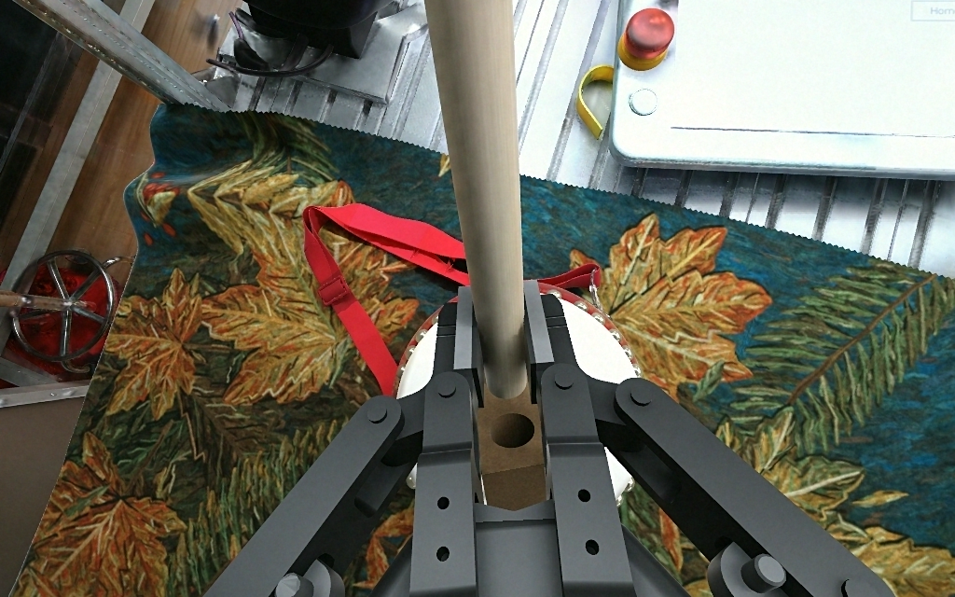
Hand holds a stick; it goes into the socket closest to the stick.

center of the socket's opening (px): (511, 429)
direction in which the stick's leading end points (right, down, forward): [0.11, 0.75, 0.65]
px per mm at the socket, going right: 2.4
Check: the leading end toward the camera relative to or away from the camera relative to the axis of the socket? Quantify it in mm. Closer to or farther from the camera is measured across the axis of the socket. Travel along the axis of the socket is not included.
toward, 1 mm
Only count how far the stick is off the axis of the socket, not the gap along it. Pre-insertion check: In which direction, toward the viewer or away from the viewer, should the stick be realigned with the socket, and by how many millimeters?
Away from the viewer, 1 mm
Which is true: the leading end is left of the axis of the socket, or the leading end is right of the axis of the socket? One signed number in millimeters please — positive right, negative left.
0
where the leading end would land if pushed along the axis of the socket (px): (512, 431)
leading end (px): (506, 384)
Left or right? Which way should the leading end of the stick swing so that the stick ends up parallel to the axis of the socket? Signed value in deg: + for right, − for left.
1
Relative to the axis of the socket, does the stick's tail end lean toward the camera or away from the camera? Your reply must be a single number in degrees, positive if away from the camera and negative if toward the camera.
-14
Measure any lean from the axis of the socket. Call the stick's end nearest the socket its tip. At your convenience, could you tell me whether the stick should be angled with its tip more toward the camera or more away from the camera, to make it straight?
Toward
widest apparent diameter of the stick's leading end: 40 px
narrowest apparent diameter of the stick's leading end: 32 px
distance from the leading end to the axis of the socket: 1 mm
